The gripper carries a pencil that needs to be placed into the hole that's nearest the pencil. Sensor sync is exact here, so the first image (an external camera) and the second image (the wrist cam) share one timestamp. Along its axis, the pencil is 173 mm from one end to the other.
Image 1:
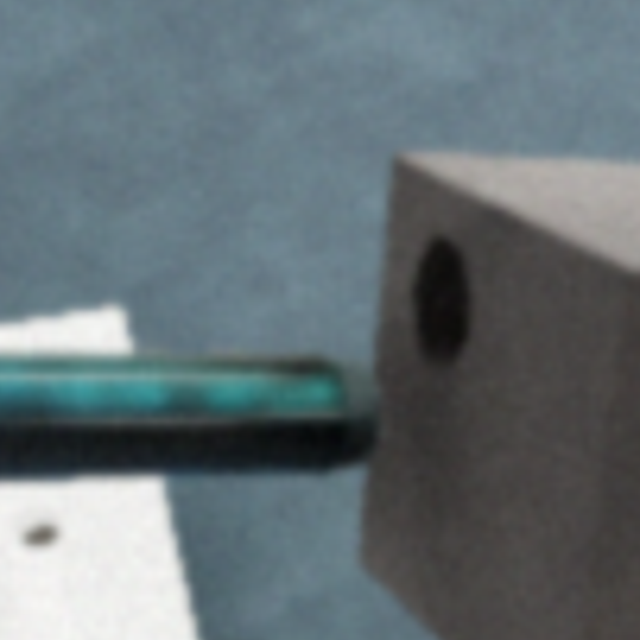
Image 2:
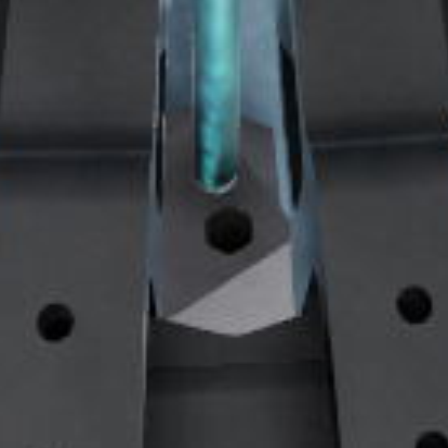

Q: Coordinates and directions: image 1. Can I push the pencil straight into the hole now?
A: No. Shift the pencil 6.4 mm toward the top of the picture and 4.2 mm to the near side. Then guide it straight in.
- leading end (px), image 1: [368, 413]
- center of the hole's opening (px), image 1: [441, 305]
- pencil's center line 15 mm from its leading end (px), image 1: [127, 415]
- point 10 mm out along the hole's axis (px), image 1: [281, 304]
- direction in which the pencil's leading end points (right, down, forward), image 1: [0.87, -0.08, 0.49]
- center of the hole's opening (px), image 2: [228, 230]
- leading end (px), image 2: [215, 177]
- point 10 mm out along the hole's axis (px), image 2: [229, 194]
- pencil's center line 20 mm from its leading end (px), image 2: [215, 105]
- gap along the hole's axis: 3.1 mm
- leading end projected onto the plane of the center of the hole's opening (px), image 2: [216, 188]
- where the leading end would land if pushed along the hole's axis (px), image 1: [414, 412]
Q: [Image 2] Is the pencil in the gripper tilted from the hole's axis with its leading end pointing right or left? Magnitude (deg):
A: 0.1 deg right
